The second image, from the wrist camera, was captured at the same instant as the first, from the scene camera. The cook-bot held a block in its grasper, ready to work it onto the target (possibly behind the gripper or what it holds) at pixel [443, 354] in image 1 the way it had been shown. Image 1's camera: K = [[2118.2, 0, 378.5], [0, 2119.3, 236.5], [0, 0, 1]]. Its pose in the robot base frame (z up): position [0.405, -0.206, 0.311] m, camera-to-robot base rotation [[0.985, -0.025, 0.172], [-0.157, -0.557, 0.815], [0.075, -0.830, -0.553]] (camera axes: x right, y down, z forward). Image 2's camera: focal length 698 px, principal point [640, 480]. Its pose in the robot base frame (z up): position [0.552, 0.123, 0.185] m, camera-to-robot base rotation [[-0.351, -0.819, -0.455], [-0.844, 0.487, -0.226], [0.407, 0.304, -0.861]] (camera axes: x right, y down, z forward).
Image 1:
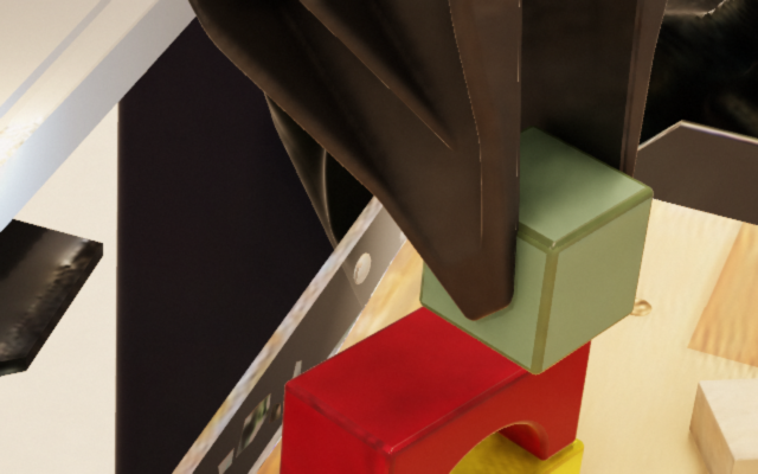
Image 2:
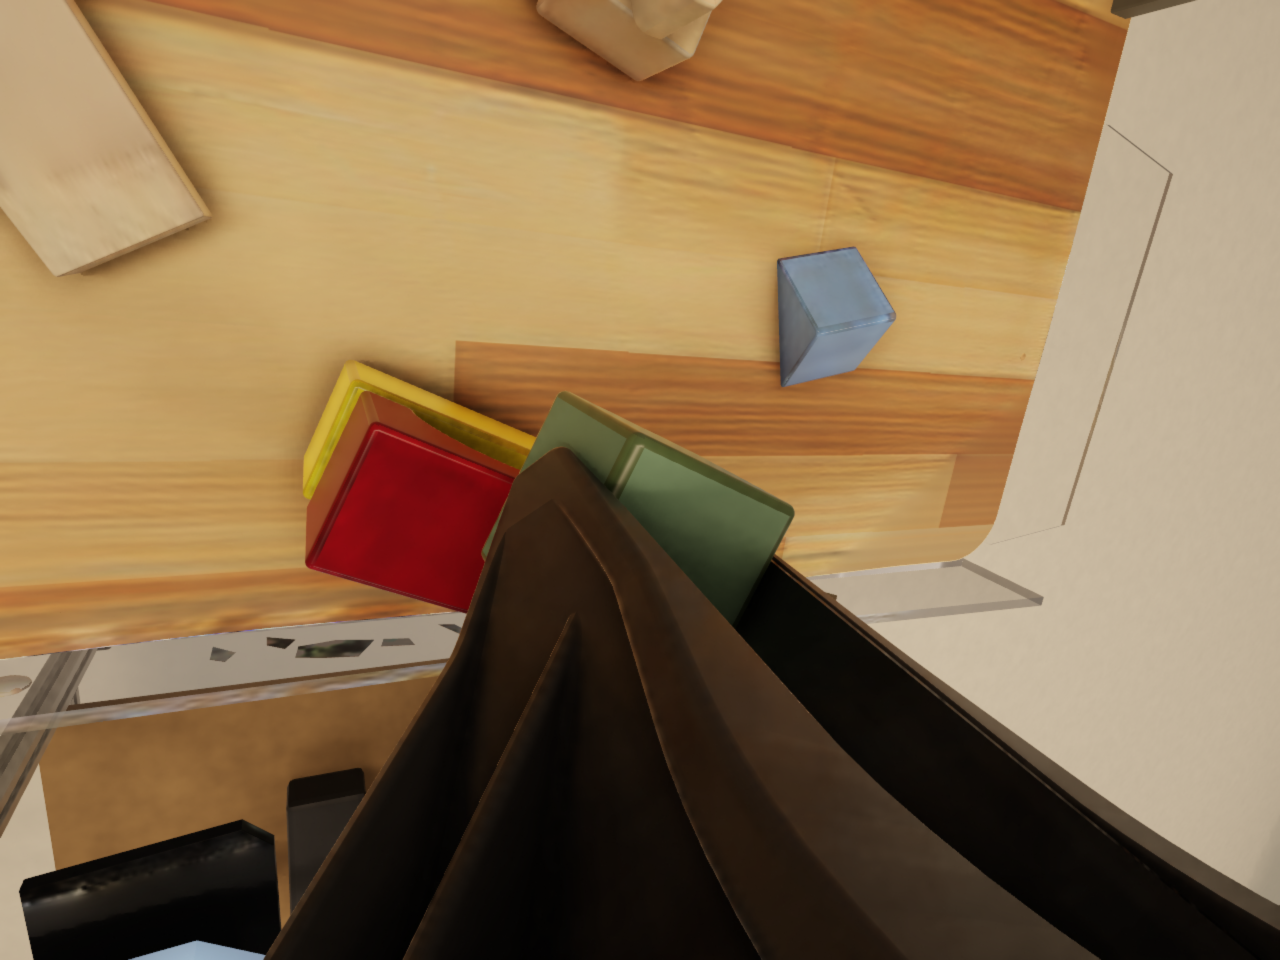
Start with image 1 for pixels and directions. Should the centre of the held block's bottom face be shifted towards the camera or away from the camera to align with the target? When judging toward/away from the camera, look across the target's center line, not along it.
Away
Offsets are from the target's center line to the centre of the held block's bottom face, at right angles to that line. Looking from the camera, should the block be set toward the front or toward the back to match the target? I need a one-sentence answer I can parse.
It should be set toward the back.
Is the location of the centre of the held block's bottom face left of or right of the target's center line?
Right
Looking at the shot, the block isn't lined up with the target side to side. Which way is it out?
Right
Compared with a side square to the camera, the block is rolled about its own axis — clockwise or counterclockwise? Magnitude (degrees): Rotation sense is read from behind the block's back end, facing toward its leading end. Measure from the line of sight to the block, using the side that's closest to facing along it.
Clockwise, 35°
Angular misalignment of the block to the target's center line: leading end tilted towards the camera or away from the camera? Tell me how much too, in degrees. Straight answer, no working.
Away, 1°
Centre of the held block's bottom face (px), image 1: [525, 310]
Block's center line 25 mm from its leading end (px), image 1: [541, 199]
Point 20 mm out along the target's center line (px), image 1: [452, 271]
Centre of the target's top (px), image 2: [494, 549]
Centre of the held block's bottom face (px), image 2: [593, 501]
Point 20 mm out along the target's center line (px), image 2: [520, 595]
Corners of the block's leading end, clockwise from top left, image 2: [557, 385], [698, 454], [624, 601], [475, 554]
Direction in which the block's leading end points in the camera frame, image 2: [-0.43, -0.30, 0.85]
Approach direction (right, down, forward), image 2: [-0.41, -0.30, 0.86]
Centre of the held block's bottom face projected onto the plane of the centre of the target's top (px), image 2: [551, 462]
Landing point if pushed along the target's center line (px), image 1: [512, 407]
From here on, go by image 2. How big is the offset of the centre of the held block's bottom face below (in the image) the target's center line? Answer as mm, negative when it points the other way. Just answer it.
-16.3
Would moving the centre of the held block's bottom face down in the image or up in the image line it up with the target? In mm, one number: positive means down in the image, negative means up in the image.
16.3
